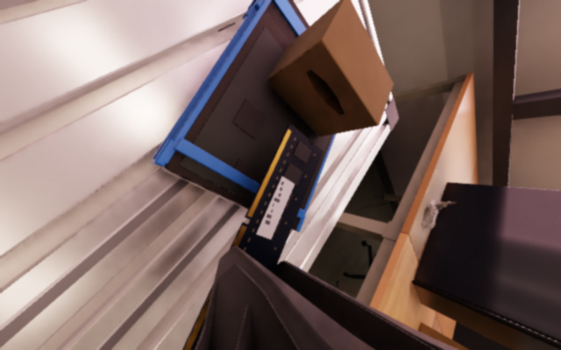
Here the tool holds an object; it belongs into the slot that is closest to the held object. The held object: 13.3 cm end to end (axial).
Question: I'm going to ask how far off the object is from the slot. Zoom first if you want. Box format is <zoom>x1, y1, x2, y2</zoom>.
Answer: <zoom>160, 0, 470, 310</zoom>
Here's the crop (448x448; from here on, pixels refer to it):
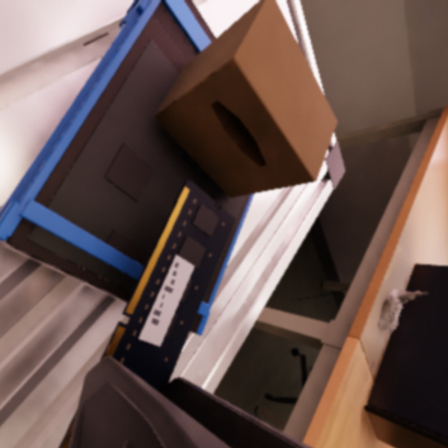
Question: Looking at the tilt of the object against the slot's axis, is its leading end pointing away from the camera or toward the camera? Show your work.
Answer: If it were straight, the object would be seen about 60° from end-on
It's seen about 65° from end-on
Its tail end leans 65 - 60 = 5° away from the camera, so its leading end points toward the camera
Final answer: Toward
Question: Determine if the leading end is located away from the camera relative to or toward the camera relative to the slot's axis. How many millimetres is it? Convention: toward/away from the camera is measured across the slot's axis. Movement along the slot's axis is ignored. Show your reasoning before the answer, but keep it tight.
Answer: Leading end at (212, 200), slot at (241, 136)
Gap along the axis ≈ 27.6 mm
Pushed straight in, it lands at (236, 149)
Its miss has a component of 13.6 px away from the camera
Scale that way ≈ 1.73 px/mm
Offset = 13.6 / 1.73 = 7.9 mm
Final answer: Away, 7.9 mm
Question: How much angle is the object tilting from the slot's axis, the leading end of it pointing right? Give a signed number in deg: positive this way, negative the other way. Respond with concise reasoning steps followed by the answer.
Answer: Leading end at (212, 200)
50 mm back along its center line: (162, 314)
If it were straight, that would be at (158, 312)
The difference has a component of 4.3 px right
At about 2.75 px/mm, that's 4.3 / 2.75 = 1.6 mm
Its tail end leans asin(1.6 / 50) = 2° that way, so its leading end points left
Final answer: -2
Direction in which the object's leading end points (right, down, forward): [0.40, -0.89, 0.21]
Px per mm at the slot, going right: 2.4
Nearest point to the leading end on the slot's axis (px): (215, 189)
